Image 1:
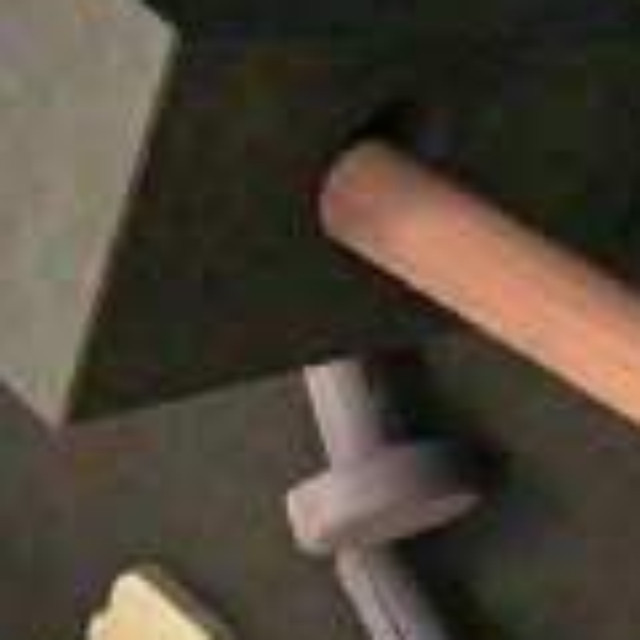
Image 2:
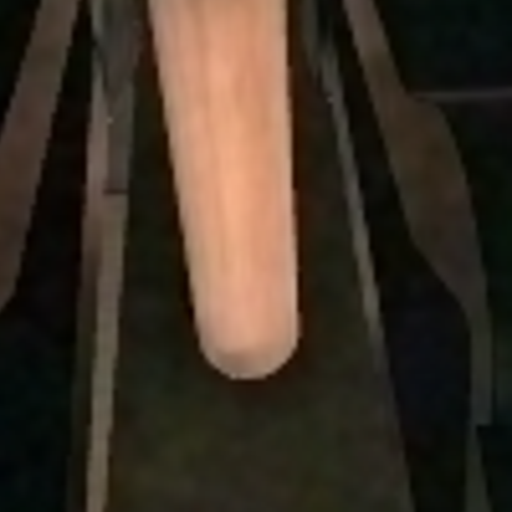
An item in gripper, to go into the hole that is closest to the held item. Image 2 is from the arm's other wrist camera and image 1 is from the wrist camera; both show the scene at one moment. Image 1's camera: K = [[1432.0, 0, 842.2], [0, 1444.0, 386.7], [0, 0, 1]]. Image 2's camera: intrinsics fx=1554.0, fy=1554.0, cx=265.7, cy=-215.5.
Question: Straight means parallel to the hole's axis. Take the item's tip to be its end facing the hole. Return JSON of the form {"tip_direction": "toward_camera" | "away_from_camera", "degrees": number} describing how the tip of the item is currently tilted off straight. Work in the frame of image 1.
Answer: {"tip_direction": "toward_camera", "degrees": 4}

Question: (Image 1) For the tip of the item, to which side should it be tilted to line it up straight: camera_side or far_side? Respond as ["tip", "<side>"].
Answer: ["tip", "far_side"]

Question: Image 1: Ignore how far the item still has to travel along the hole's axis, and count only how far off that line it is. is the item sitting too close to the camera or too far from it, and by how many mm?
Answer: too close to the camera, 6.7 mm

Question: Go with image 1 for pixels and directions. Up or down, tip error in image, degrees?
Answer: Down 7°

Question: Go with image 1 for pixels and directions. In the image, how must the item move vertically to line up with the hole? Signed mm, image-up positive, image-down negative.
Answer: +5.6 mm
